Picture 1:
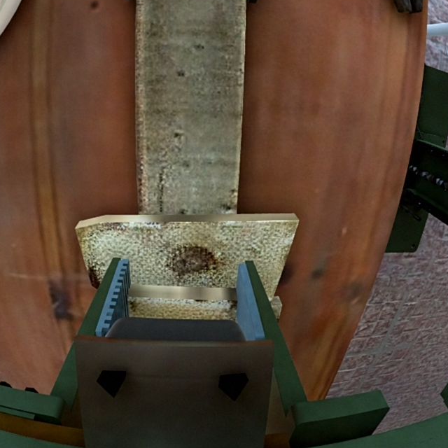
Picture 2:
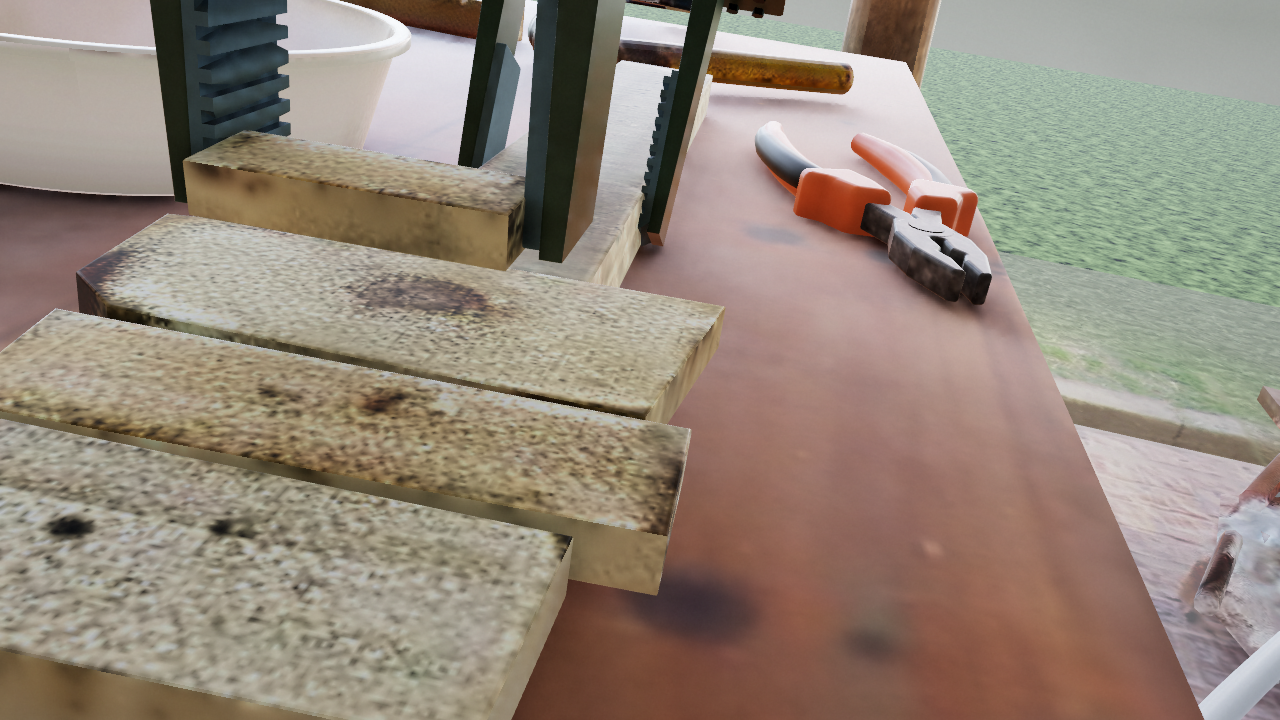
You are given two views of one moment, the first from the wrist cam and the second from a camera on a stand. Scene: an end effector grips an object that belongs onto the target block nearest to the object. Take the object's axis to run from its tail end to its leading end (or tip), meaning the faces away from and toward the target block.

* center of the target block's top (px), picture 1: (187, 268)
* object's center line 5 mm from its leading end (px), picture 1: (181, 306)
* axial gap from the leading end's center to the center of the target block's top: 14.9 mm
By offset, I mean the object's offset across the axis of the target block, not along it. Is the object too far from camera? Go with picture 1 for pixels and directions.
Yes
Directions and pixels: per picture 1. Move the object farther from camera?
No
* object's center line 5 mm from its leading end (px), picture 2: (368, 193)
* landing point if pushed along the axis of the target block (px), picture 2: (366, 314)
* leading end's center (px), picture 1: (181, 299)
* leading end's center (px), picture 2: (369, 224)
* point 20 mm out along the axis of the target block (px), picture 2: (406, 183)
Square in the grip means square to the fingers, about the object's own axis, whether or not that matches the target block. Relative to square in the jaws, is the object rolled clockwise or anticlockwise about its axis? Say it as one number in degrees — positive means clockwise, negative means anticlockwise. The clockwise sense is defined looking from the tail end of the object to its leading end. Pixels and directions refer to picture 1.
1.3
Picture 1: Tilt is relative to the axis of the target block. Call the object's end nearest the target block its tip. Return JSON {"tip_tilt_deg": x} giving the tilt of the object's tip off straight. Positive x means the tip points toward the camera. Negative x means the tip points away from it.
{"tip_tilt_deg": 5.3}
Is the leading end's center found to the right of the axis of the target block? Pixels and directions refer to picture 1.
no
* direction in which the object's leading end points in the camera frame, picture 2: [-0.10, 0.87, 0.49]
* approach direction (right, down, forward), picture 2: [-0.14, 0.90, 0.41]
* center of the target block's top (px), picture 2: (401, 300)
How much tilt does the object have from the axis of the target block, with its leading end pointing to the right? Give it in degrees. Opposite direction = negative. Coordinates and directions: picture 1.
1.3
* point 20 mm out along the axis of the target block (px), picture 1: (188, 292)
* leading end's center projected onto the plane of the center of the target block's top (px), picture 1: (181, 281)
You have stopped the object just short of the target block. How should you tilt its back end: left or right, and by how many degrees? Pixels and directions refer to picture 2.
Right, 2.9°
